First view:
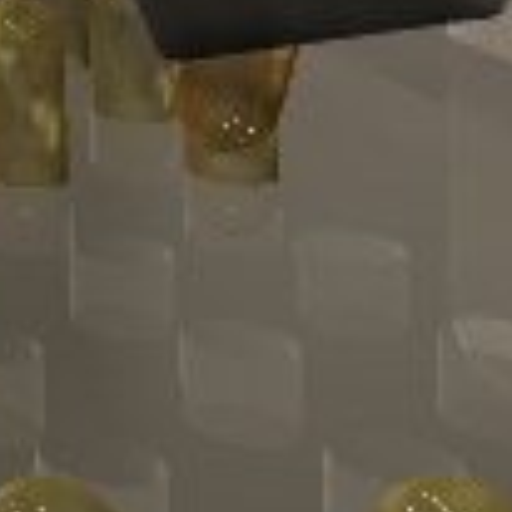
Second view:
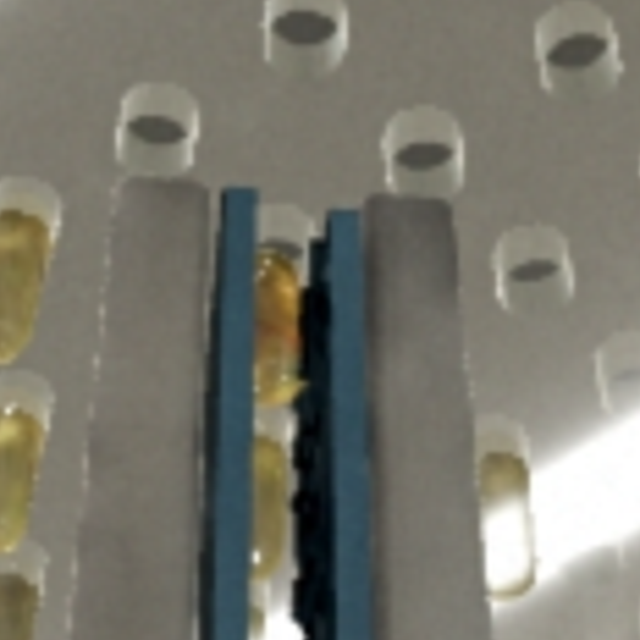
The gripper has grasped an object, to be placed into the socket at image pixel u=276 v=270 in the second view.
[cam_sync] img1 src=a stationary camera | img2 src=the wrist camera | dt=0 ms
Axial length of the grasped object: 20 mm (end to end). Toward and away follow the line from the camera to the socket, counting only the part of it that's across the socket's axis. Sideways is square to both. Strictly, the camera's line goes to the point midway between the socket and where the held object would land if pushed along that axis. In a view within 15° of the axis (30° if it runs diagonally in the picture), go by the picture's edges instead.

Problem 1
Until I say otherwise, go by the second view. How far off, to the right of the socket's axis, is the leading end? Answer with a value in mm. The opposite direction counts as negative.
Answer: -1.0
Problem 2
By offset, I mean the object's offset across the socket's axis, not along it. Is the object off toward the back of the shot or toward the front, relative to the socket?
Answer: Toward the front
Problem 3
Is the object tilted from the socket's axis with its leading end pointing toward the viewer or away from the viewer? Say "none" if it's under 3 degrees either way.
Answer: away
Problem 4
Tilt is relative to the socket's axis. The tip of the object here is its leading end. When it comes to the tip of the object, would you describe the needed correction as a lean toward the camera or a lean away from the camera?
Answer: Toward
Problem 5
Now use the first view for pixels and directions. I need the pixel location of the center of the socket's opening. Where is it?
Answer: (120, 248)
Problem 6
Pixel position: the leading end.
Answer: (214, 147)
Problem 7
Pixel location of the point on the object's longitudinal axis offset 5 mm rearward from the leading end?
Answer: (232, 82)
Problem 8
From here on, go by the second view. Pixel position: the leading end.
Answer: (263, 273)
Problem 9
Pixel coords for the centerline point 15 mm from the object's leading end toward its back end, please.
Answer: (265, 354)
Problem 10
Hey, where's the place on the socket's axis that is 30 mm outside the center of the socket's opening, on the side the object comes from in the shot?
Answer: (263, 519)
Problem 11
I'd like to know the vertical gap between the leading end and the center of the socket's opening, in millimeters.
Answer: 8.4 mm
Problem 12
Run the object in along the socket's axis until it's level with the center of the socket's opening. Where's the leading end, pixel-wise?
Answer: (267, 212)
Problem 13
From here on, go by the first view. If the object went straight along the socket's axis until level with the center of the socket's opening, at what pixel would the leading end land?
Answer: (218, 264)
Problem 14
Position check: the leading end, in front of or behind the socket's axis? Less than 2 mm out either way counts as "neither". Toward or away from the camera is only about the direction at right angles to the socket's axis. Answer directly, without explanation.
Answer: neither
